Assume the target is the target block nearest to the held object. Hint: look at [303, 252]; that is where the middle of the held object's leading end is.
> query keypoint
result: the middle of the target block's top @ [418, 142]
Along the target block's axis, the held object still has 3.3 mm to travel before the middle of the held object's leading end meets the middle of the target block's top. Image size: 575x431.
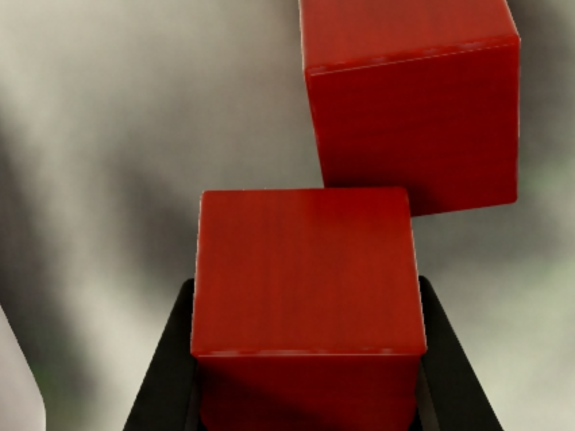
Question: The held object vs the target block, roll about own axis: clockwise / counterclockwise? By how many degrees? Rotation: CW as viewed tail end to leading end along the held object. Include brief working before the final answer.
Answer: Across its leading end, its midline runs from [208, 253] to [399, 250]
Matched to the target block, that would run from [210, 262] to [399, 241]
So it's rolled about 9° clockwise
Answer: Clockwise, 9°

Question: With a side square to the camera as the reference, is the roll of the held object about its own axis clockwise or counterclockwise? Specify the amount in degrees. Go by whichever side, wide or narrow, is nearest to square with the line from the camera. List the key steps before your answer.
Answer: Across its leading end, its midline runs from [208, 253] to [399, 250]
Square to the camera, that would run from [208, 254] to [399, 249]
So it's rolled about 1° clockwise
Answer: Clockwise, 1°

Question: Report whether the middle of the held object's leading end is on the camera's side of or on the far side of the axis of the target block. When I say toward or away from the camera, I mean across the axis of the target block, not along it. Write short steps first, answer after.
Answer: Leading end at [303, 252], target block at [418, 142]
Gap along the axis ≈ 3.3 mm
Pushed straight on, it lands at [302, 238]
Its miss has a component of 80.2 px away from the camera
Scale that way ≈ 4.77 px/mm
Offset = 80.2 / 4.77 = 16.8 mm
Answer: Far side

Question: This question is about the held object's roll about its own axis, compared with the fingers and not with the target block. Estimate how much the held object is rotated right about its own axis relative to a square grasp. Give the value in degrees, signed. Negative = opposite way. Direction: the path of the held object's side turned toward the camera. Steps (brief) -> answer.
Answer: Across its leading end, its midline runs from [208, 253] to [399, 250]
Square in the fingers, that would run from [208, 253] to [399, 250]
So it's rolled about 0°
Answer: 0

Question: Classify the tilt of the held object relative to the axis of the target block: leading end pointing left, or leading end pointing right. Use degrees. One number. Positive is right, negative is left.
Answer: +2

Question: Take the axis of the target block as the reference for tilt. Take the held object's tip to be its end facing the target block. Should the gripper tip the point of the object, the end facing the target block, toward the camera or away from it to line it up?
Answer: Away from it

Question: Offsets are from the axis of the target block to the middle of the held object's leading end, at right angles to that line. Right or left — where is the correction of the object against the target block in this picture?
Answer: Right

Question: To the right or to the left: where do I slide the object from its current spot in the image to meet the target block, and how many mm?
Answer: To the right, 20.0 mm
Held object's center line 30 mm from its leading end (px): [307, 408]
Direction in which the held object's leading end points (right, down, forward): [0.00, -0.78, 0.63]
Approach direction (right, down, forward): [-0.01, -0.71, 0.70]
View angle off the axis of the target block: 38°
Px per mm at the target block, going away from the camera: 5.2
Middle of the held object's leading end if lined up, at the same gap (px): [420, 156]
